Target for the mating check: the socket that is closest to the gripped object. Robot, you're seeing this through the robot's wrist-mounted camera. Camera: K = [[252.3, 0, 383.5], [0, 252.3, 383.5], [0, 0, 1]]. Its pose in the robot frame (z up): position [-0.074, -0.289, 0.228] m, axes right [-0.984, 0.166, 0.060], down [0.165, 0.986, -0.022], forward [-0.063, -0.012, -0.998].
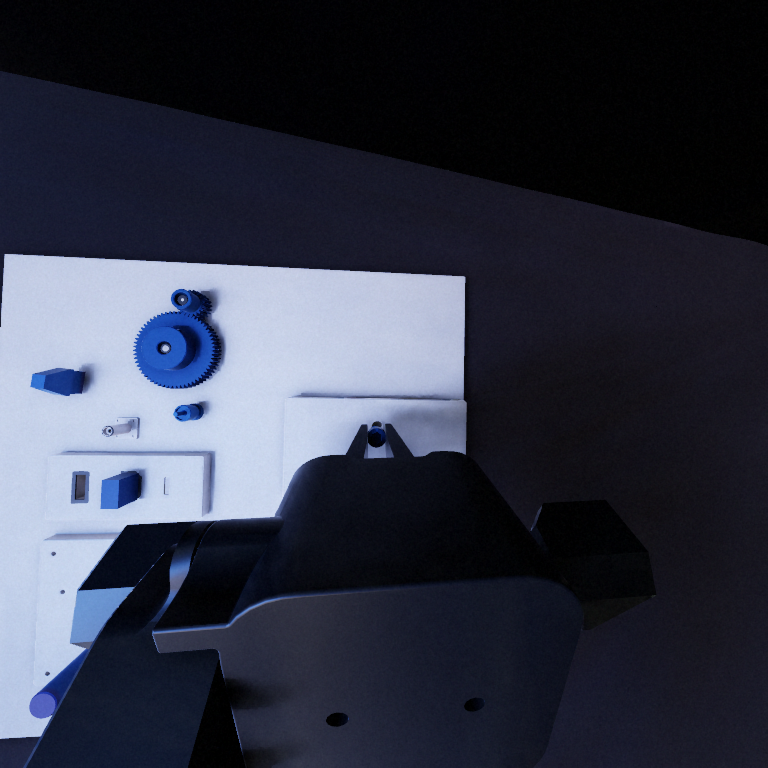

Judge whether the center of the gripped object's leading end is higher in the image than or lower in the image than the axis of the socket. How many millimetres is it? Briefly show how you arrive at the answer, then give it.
Leading end at (375, 430), socket at (377, 426)
Gap along the axis ≈ 16.1 mm
Pushed straight in, it lands at (374, 427)
Its miss has a component of 0.7 px toward the bottom of the picture
Scale that way ≈ 1.22 px/mm
Offset = 0.7 / 1.22 = 0.6 mm
Final answer: Lower, 0.6 mm

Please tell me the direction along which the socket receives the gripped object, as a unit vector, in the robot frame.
[0.00, 0.00, -1.00]

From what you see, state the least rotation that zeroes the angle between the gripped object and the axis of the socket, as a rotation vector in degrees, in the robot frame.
[0, 1, 0]

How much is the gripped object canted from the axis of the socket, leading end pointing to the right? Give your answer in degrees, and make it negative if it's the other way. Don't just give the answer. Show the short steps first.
Leading end at (375, 430)
20 mm back along its center line: (376, 435)
If it were straight, that would be at (375, 435)
The difference has a component of 0.3 px to the right
At about 1.48 px/mm, that's 0.3 / 1.48 = 0.2 mm
Its tail end leans asin(0.2 / 20) = 1° that way, so its leading end points to the left
Final answer: -1

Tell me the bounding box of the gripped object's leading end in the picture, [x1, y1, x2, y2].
[369, 425, 380, 436]

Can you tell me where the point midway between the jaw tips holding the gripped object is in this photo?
(374, 429)

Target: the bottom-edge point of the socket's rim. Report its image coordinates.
(377, 432)

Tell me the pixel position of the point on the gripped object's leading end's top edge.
(375, 425)

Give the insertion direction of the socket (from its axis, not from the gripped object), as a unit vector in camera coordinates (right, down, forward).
[-0.06, 0.02, 1.00]

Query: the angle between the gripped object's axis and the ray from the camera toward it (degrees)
10°
